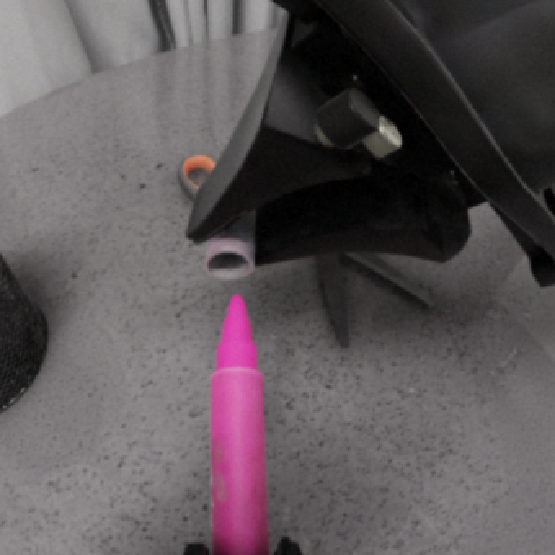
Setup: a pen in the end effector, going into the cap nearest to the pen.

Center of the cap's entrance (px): (228, 266)
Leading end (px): (236, 295)
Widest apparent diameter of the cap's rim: 42 px
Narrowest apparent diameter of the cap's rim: 26 px
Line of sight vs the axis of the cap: 51°
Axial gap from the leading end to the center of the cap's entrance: 7.5 mm
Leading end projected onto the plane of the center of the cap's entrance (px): (237, 275)
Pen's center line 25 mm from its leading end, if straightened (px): (234, 370)

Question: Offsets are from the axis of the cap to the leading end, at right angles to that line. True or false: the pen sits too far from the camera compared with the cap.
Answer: True

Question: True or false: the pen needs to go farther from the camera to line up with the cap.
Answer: False

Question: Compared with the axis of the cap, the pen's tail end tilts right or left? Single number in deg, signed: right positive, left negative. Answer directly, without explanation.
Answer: 1

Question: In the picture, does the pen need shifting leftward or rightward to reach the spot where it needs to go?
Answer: It needs shifting leftward.

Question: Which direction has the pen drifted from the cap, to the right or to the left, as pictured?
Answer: It has drifted to the right.

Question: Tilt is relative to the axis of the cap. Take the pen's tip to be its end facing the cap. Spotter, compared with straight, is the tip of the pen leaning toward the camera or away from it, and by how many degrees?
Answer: Toward the camera, 8°

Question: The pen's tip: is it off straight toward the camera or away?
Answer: Toward, by 8°.
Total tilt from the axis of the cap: 8°
